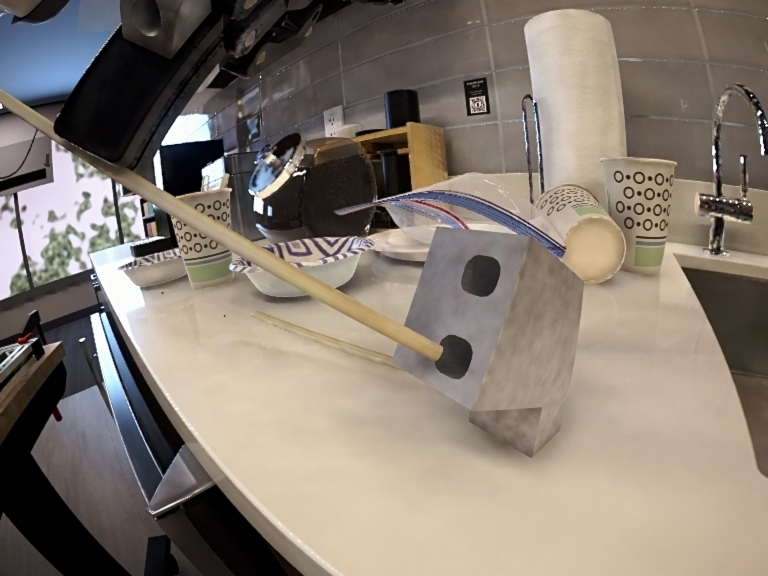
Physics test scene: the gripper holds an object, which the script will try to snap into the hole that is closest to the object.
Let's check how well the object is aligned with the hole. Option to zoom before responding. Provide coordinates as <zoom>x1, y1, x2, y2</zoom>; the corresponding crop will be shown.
<zoom>350, 260, 520, 430</zoom>
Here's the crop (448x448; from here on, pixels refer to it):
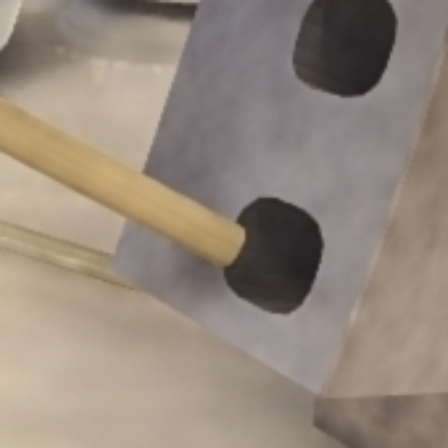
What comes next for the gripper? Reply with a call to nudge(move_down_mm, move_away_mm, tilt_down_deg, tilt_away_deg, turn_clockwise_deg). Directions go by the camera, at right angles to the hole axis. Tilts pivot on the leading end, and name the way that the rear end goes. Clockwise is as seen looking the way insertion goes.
nudge(0.4, -3.6, 15, -13, 0)
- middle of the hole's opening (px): (270, 255)
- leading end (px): (226, 244)
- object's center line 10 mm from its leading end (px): (142, 200)
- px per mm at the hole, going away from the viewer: 8.3
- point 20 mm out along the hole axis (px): (107, 226)
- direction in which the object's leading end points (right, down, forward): [0.81, 0.48, 0.35]
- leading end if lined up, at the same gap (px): (254, 253)
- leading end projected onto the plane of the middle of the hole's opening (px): (243, 247)
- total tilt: 19 deg
